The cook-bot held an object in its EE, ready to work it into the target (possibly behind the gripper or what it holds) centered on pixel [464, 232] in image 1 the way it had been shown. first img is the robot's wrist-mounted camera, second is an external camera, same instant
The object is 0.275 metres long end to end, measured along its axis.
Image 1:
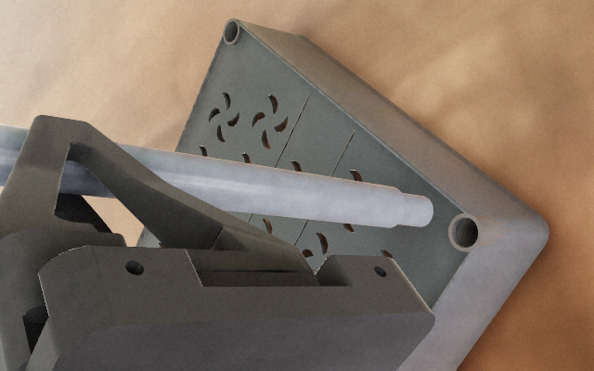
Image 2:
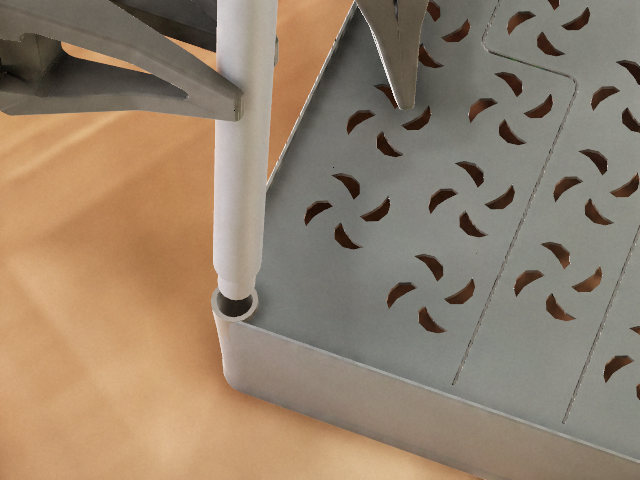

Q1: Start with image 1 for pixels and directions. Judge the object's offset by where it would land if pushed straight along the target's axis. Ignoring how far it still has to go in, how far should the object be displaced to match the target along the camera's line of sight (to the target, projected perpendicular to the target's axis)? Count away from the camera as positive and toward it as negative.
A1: -1.7 mm

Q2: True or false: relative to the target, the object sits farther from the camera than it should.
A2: True

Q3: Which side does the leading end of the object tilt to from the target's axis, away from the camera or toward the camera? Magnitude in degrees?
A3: toward, 6°

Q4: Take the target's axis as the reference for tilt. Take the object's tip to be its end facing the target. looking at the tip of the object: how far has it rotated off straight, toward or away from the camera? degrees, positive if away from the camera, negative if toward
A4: -6°

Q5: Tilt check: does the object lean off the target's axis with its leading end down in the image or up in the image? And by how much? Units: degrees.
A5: down, 4°

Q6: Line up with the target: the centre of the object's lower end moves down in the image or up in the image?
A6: down

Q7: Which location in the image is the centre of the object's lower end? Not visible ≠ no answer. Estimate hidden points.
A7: (421, 211)

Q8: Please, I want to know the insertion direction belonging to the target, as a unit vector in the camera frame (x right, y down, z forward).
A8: [0.72, 0.04, 0.69]

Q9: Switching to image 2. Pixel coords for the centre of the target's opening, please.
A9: (234, 300)

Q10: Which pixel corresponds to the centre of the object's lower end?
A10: (236, 283)

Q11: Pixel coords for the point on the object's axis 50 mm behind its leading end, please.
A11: (238, 219)

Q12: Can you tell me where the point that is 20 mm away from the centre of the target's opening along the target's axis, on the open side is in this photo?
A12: (228, 274)

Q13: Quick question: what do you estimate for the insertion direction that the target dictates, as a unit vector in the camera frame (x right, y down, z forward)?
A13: [0.07, 0.46, 0.88]

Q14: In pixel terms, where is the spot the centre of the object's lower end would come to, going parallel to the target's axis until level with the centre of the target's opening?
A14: (244, 320)

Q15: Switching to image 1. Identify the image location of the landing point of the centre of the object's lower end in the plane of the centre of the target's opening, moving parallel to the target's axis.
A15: (461, 212)

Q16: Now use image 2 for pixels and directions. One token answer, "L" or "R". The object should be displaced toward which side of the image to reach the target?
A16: L

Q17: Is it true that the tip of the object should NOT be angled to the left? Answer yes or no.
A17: yes
